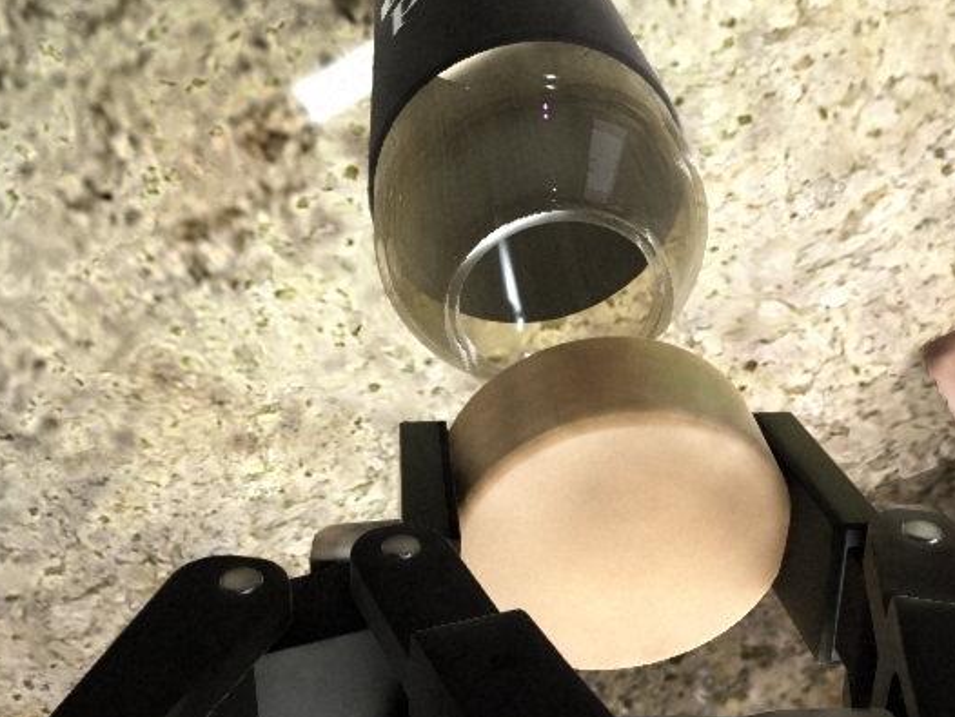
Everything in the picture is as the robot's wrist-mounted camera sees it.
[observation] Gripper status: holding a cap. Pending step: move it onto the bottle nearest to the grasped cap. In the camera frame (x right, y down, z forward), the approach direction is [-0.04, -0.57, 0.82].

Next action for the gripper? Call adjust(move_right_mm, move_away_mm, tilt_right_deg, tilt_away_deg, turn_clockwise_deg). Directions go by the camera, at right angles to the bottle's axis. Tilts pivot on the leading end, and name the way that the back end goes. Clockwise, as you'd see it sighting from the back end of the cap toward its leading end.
adjust(0.2, -8.6, -1, 1, 0)
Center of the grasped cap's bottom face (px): x=595, y=464
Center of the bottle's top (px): x=559, y=313
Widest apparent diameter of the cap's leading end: 317 px
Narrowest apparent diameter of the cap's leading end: 243 px
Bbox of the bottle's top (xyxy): [445, 211, 674, 405]
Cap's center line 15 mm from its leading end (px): x=612, y=527
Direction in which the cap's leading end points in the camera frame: [-0.05, -0.55, 0.84]
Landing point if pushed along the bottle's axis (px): x=567, y=352
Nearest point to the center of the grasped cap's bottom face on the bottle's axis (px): x=586, y=422
